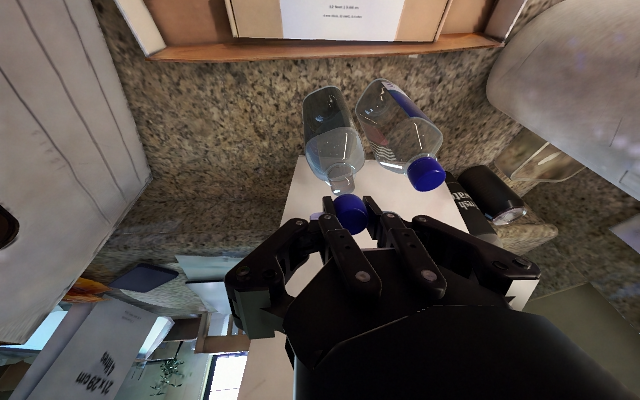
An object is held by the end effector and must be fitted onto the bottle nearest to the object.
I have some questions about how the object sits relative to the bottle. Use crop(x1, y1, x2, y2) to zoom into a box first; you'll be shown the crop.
crop(290, 160, 390, 260)
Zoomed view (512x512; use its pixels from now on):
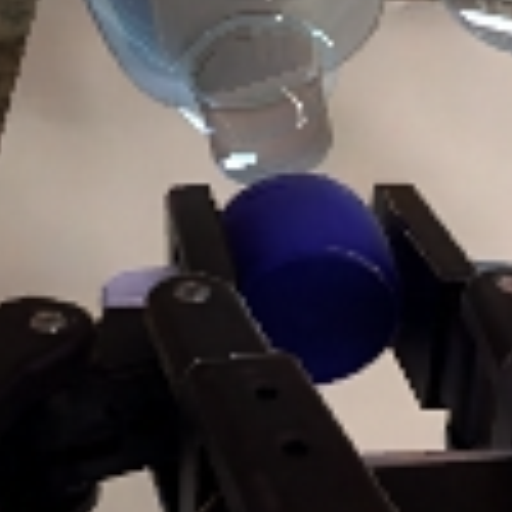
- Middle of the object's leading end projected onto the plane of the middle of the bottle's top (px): (266, 137)
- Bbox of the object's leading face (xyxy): [206, 170, 373, 306]
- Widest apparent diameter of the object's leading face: 169 px
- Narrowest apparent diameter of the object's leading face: 134 px
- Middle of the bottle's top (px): (272, 146)
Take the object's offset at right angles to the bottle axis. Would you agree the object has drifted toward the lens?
Yes
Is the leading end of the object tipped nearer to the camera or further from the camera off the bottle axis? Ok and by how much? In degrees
Further, 15°
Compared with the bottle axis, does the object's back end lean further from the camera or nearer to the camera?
Nearer
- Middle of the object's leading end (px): (289, 241)
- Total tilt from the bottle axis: 15°
